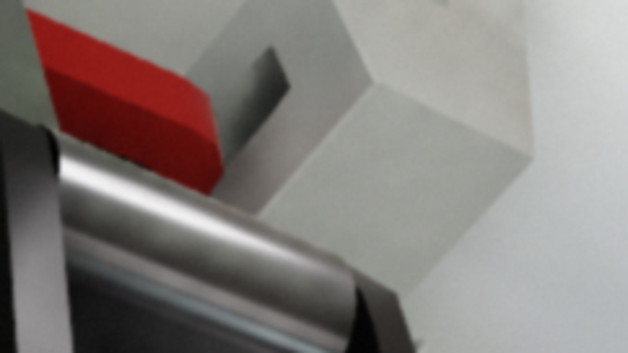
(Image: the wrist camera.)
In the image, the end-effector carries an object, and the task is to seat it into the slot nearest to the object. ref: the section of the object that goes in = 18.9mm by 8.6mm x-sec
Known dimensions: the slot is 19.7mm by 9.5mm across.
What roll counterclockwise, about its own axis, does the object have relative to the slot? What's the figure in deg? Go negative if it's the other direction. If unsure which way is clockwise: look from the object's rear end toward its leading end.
-12

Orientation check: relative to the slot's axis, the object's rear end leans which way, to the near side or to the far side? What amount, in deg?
near side, 2°

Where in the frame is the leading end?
(199, 173)

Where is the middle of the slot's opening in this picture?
(231, 123)

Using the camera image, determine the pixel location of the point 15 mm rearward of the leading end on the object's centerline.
(100, 132)

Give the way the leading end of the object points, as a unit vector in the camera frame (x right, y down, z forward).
[0.77, 0.40, 0.50]

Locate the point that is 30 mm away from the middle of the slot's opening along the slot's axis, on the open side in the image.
(28, 32)

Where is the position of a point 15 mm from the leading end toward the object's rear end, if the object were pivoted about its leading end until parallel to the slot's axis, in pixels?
(100, 130)

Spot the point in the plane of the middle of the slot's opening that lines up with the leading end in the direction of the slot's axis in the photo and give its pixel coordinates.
(208, 176)
